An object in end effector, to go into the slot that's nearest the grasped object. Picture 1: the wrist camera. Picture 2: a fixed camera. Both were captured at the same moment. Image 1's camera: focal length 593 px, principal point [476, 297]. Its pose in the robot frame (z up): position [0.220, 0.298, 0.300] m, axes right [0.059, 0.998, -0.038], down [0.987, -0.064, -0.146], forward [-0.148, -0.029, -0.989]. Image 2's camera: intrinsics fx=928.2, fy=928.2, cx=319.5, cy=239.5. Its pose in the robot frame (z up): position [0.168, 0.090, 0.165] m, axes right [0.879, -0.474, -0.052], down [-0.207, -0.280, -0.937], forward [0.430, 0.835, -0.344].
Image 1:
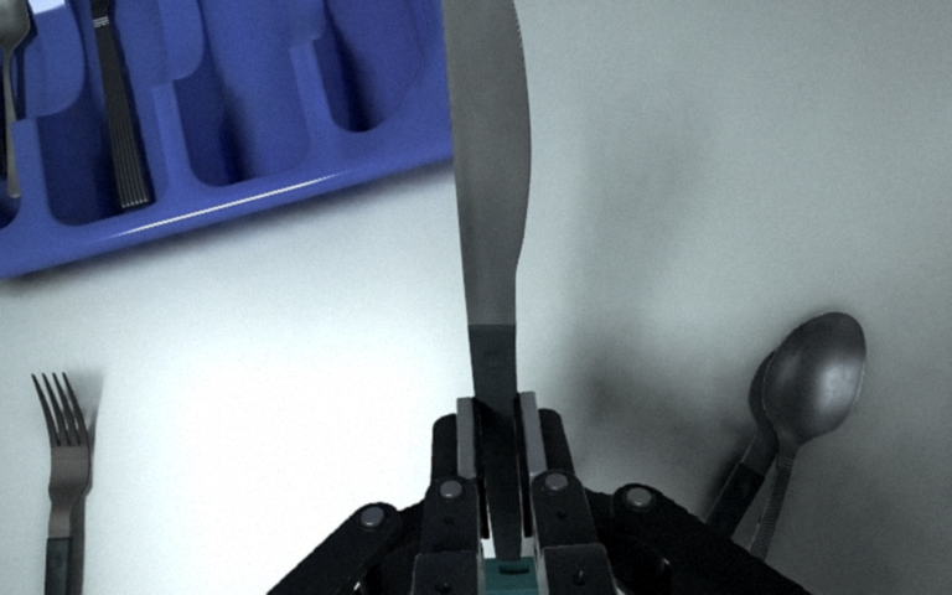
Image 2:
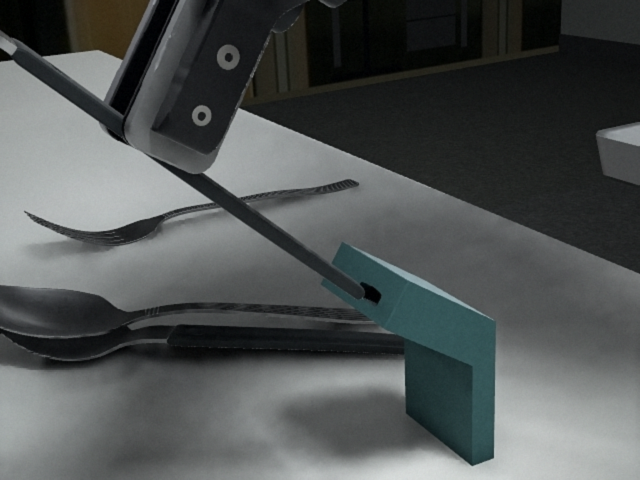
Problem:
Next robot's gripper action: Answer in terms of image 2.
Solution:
Swing the object's back end 9° toward the bottom of the picture, pivoting on its leading end. Roll it 5° anticlockwise, as seen from its back end. Move the object 0.6 mm toward the top of the picture and 1.8 mm further from the camera. Then push it straight in.
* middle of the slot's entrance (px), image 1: [514, 569]
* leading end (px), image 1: [508, 558]
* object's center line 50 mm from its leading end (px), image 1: [503, 473]
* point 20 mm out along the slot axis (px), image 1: [511, 531]
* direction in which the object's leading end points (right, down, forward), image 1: [0.07, 0.82, 0.57]
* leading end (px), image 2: [357, 290]
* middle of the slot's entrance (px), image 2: [368, 293]
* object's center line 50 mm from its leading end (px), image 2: [226, 197]
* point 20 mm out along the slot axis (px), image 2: [315, 269]
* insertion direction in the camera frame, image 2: [0.76, 0.35, 0.55]
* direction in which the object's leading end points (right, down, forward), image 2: [0.68, 0.49, 0.55]
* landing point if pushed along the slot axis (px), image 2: [371, 296]
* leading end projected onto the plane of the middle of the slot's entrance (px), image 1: [509, 569]
